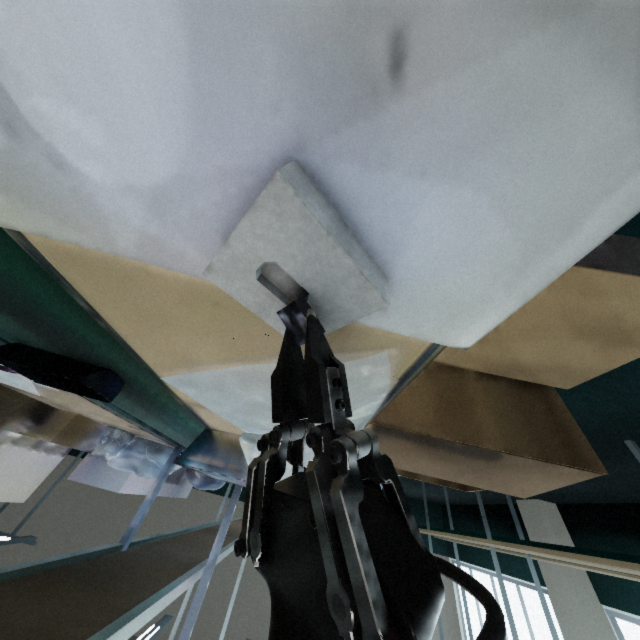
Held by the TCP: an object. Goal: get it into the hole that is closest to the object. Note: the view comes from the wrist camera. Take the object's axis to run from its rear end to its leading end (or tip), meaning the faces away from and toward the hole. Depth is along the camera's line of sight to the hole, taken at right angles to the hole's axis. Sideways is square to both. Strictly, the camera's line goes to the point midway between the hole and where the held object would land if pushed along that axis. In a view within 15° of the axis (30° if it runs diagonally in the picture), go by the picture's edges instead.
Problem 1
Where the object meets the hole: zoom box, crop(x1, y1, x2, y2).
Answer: crop(240, 230, 390, 380)
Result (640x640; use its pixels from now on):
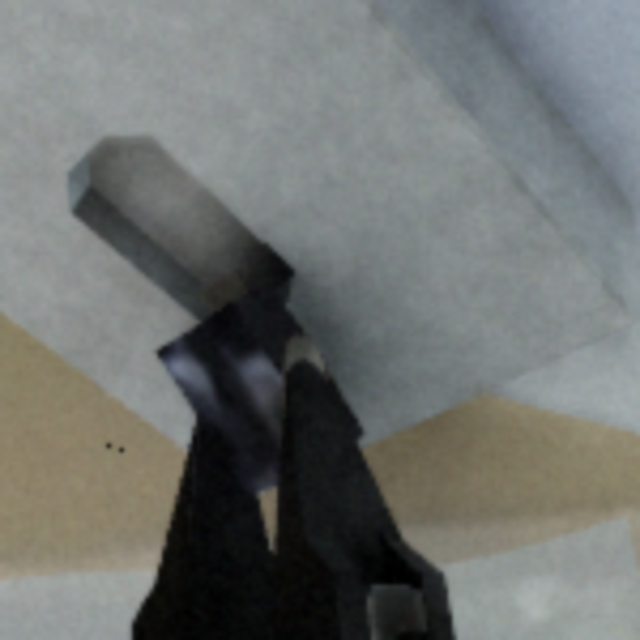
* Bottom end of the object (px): (289, 369)
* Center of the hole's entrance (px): (181, 241)
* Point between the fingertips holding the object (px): (257, 360)
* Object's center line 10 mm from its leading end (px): (251, 397)
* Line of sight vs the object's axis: 43°
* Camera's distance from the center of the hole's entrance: 13.2 cm
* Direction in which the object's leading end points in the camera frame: [0.50, -0.42, 0.76]
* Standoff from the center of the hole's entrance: 6 mm
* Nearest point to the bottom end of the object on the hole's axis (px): (167, 267)
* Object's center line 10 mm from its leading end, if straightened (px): (273, 417)
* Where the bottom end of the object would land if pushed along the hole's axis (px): (298, 341)

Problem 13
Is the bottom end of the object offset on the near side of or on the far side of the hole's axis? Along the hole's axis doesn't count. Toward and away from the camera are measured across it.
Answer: Far side

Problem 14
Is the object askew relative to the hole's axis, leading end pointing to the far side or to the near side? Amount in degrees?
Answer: 7° to the far side

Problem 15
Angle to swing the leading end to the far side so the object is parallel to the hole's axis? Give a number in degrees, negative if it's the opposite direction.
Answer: -7

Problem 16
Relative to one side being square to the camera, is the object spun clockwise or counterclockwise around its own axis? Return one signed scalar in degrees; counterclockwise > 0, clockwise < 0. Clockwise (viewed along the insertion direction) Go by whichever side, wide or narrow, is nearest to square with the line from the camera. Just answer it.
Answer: -7

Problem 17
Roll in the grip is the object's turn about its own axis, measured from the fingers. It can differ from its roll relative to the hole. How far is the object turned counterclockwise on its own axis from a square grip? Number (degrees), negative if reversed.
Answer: +1
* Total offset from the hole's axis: 24 mm
